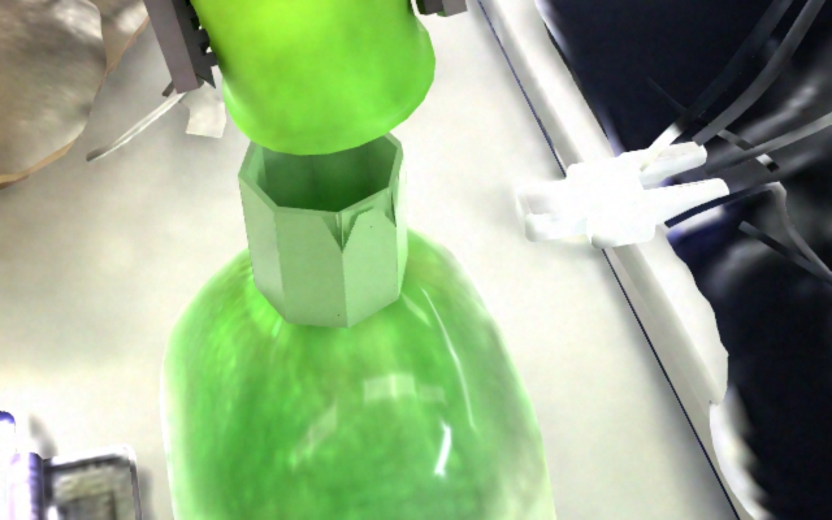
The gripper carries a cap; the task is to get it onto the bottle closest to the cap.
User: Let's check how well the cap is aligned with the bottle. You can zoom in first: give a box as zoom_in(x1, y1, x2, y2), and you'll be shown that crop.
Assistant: zoom_in(170, 0, 500, 330)
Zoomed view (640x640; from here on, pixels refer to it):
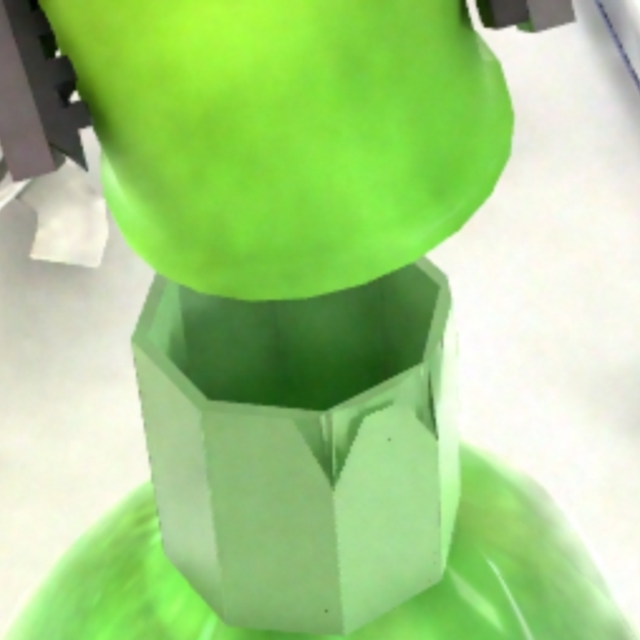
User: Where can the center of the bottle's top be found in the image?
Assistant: [294, 310]
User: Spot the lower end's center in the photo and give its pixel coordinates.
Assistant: [310, 153]
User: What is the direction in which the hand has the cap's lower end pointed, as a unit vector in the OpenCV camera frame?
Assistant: [0.15, 0.62, 0.77]
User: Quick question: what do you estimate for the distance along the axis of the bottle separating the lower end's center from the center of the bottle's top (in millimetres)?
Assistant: 17.3 mm
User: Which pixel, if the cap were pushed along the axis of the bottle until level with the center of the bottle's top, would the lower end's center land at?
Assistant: [322, 300]
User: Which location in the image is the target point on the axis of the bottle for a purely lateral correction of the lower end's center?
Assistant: [280, 163]
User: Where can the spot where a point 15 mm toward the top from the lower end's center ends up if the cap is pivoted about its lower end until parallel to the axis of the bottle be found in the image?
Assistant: [298, 11]
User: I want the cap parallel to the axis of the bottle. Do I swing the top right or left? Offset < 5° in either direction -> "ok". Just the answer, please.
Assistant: Right
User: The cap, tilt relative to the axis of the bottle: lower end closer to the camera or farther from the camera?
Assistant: Farther
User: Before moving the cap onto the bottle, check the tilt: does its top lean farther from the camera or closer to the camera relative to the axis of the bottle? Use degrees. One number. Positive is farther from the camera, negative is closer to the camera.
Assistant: -4
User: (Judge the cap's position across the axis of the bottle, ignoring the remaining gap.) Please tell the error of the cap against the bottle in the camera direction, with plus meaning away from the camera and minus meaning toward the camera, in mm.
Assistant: +1.1 mm
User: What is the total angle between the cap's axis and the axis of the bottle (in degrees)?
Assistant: 9°
